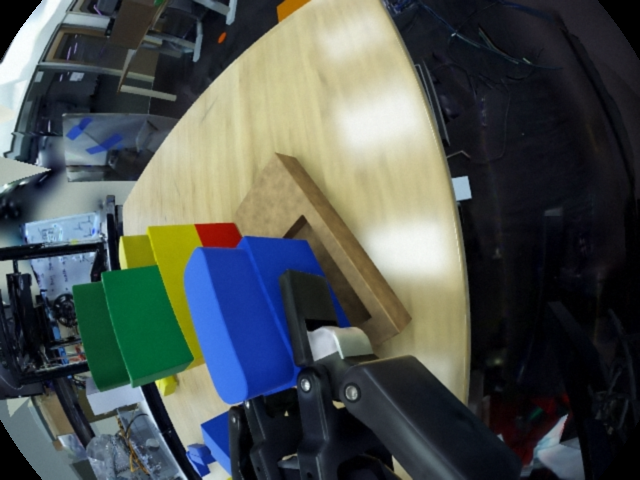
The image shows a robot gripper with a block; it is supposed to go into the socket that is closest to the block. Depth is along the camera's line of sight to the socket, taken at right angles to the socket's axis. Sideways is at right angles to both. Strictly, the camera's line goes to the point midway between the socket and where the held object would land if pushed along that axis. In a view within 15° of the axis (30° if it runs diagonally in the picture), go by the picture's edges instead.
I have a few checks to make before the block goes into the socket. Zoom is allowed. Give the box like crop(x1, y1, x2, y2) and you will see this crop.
crop(130, 130, 440, 440)
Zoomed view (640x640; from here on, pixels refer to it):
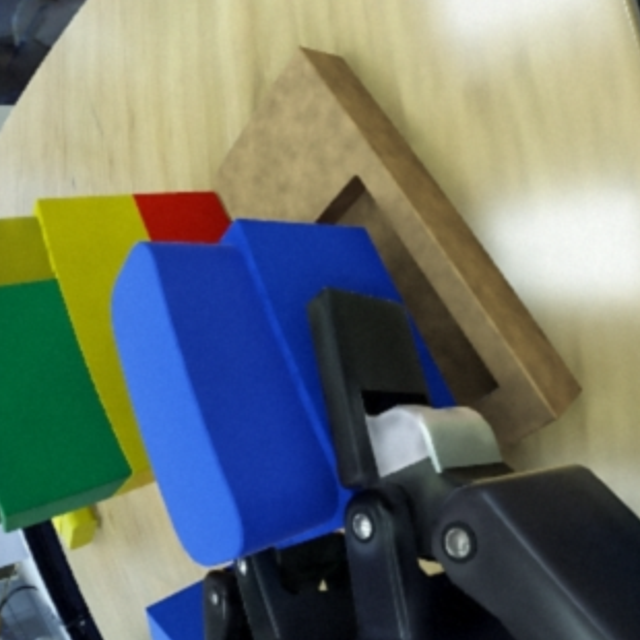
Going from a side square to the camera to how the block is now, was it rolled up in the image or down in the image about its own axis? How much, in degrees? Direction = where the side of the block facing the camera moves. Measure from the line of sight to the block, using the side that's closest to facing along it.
Up, 17.8 degrees
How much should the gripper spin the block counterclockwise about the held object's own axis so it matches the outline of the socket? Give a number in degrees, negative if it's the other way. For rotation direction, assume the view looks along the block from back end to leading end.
1.0
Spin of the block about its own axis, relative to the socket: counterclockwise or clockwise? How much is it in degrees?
Clockwise, 1.0 degrees
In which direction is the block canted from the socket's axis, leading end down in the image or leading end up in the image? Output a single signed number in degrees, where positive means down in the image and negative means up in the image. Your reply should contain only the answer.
7.9
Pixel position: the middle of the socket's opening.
(383, 311)
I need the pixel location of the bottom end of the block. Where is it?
(379, 365)
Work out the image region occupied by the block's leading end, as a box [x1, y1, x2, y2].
[299, 225, 484, 497]
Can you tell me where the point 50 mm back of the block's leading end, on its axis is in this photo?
(198, 398)
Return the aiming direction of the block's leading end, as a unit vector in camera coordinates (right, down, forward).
[0.65, 0.05, 0.76]
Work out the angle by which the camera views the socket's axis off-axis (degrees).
39.7 degrees
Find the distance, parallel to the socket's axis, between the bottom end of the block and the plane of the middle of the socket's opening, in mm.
6.7 mm
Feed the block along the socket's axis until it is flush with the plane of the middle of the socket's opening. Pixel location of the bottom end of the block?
(395, 358)
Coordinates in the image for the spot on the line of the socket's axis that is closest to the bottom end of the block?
(367, 316)
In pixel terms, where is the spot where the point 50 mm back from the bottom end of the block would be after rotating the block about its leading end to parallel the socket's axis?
(211, 433)
